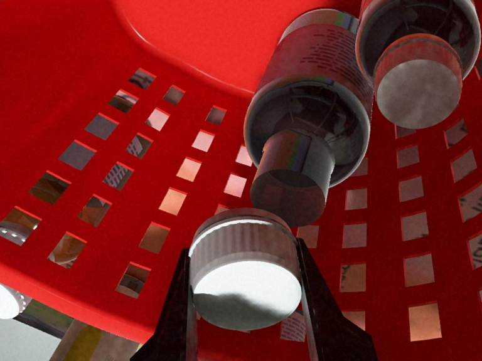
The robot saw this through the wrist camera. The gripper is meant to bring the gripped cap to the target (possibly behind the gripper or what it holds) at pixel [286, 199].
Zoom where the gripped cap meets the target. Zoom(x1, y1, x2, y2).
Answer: zoom(170, 90, 400, 320)
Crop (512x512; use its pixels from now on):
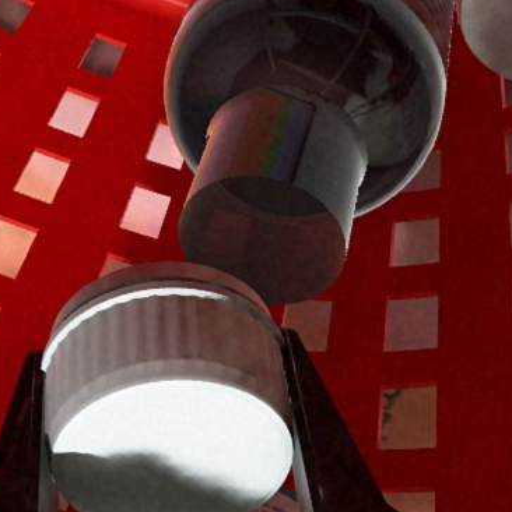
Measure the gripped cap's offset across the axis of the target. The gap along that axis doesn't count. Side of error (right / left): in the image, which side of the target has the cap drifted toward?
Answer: Left
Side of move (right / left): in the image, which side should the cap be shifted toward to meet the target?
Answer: Right
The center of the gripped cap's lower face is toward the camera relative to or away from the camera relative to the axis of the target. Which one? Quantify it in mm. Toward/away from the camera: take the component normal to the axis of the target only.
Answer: Away, 10.3 mm
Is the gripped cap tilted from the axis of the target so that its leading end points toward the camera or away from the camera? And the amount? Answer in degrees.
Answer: Away, 5°
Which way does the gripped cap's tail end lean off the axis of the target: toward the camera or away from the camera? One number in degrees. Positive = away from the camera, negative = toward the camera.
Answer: -5
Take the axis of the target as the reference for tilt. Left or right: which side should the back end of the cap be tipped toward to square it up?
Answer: Left
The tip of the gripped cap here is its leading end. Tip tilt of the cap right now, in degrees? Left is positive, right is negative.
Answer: +17°
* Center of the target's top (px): (260, 243)
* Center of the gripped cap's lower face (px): (162, 343)
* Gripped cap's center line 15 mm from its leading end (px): (170, 437)
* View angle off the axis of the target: 42°
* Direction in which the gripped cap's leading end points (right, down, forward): [-0.06, -0.62, 0.78]
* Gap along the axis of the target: 12.2 mm
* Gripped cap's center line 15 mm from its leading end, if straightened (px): (130, 436)
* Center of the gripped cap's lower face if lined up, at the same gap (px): (242, 309)
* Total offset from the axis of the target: 13.1 mm
